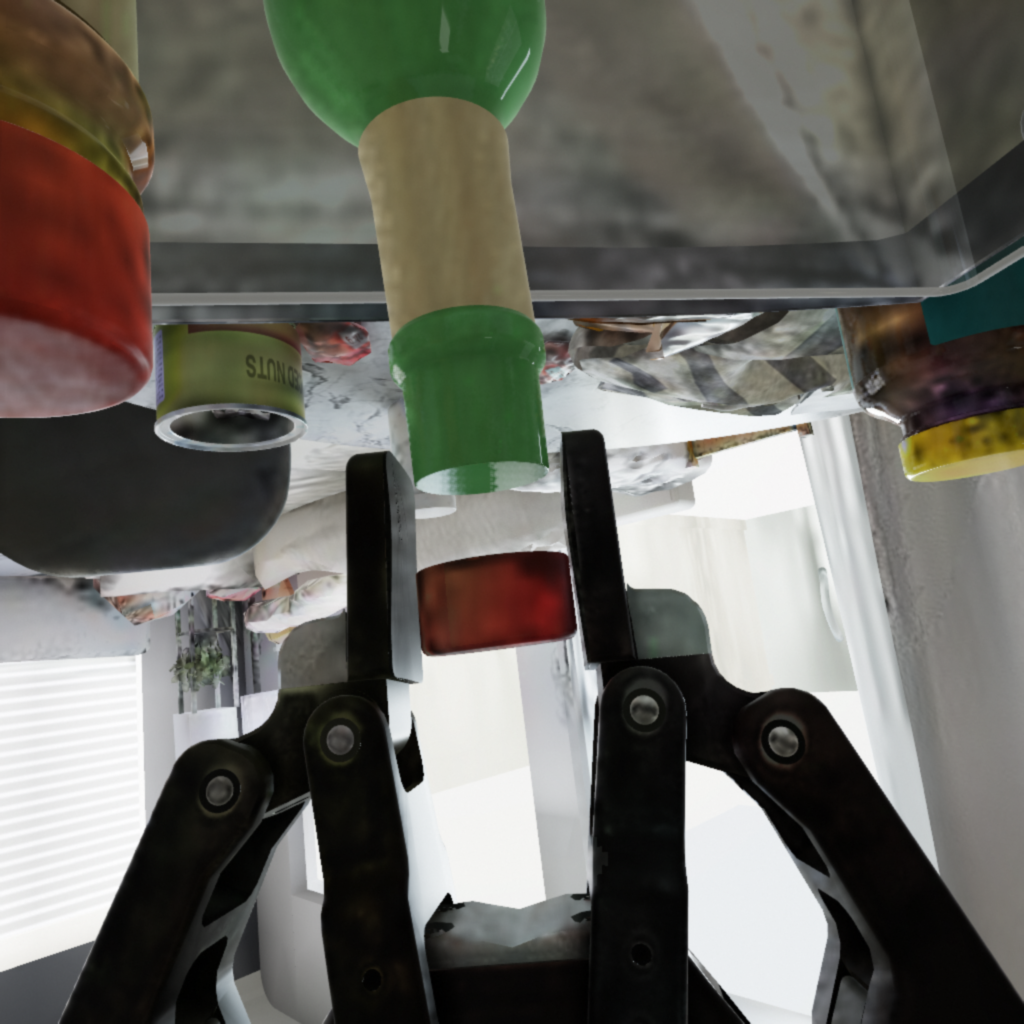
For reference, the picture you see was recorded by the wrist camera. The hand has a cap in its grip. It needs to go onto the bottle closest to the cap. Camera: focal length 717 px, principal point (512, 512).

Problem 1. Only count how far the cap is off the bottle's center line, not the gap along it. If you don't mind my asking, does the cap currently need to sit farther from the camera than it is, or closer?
closer
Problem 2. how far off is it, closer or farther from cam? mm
farther, 4.0 mm
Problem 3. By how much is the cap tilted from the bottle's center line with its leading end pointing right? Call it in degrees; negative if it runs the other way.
-0.4
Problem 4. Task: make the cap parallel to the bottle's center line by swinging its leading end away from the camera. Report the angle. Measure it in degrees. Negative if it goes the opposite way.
-1.6
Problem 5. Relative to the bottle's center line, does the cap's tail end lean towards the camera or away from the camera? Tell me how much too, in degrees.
1.6° towards
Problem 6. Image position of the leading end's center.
(492, 565)
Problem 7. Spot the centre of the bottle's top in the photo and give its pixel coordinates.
(482, 479)
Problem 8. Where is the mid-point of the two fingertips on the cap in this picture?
(479, 459)
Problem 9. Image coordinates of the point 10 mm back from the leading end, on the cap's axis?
(499, 628)
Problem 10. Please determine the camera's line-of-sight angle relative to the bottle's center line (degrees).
76.9
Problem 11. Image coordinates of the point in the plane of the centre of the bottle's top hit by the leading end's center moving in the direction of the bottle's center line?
(483, 485)
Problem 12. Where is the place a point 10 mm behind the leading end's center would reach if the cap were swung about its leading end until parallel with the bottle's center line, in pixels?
(499, 628)
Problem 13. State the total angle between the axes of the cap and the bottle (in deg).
1.7
